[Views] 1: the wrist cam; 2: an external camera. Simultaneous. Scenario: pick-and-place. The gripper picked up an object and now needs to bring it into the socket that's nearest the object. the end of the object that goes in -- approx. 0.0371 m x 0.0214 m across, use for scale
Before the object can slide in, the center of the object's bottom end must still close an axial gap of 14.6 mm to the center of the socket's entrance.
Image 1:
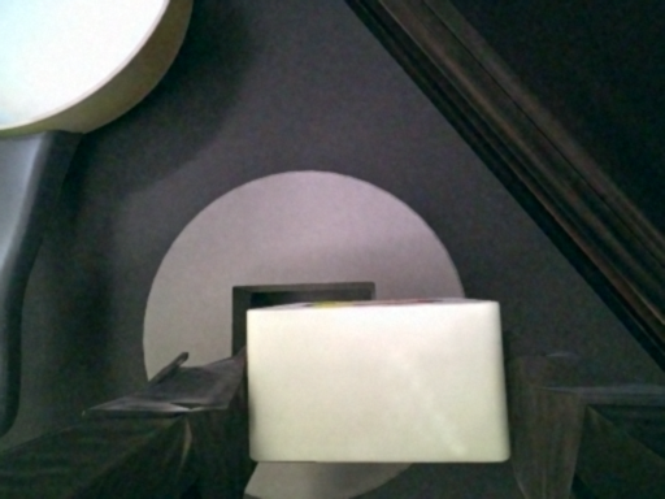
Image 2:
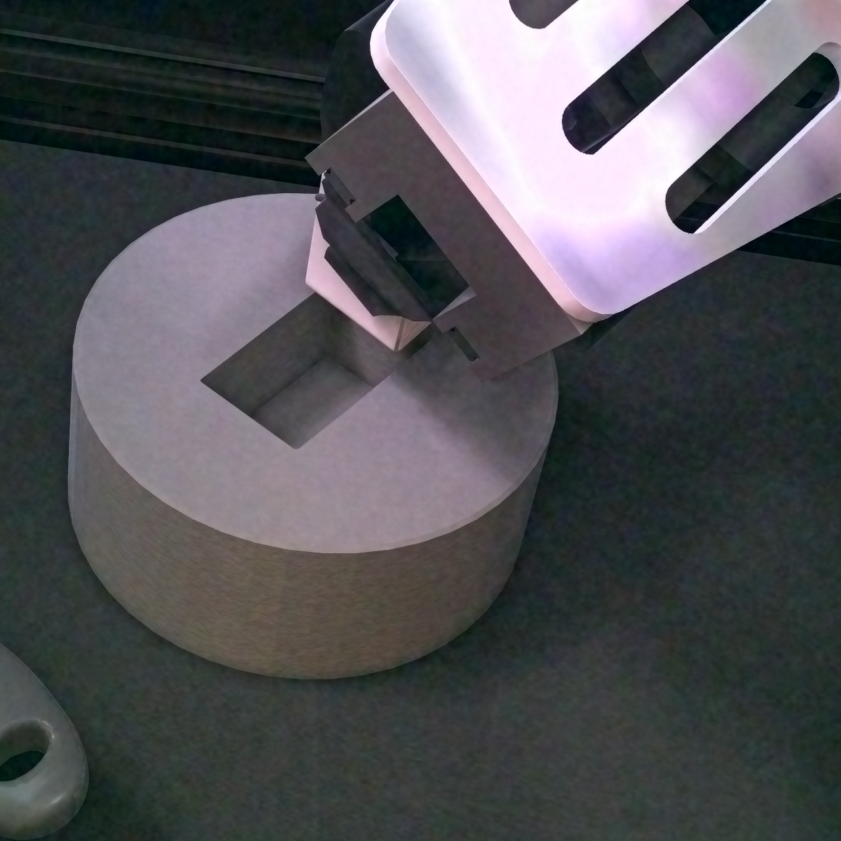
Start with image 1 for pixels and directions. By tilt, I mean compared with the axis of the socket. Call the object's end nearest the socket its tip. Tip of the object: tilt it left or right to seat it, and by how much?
Left by 5°

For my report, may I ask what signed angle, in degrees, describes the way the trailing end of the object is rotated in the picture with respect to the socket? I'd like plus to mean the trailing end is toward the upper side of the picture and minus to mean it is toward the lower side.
-5°

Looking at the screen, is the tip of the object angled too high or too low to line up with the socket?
Too high

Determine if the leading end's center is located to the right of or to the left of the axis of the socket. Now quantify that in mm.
Right, 18.3 mm

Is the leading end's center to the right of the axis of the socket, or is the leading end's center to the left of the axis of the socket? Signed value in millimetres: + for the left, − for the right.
-18.3

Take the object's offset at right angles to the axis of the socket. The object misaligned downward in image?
Yes

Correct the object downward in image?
No
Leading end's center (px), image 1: (378, 346)
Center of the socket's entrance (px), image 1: (304, 326)
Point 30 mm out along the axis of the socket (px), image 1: (288, 327)
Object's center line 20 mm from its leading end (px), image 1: (376, 362)
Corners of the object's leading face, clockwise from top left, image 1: (296, 303), (458, 297), (464, 392), (299, 394)
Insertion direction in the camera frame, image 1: [0.04, 0.17, 0.98]
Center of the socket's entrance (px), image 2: (319, 358)
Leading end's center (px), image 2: (415, 265)
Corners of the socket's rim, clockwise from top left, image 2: (199, 380), (339, 272), (435, 337), (297, 451)
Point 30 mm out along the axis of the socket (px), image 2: (338, 237)
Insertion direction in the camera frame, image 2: [-0.14, 0.66, 0.74]
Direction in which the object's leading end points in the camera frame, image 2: [-0.15, 0.56, 0.81]
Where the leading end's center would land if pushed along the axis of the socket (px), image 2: (404, 322)
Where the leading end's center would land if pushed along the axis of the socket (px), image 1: (374, 343)
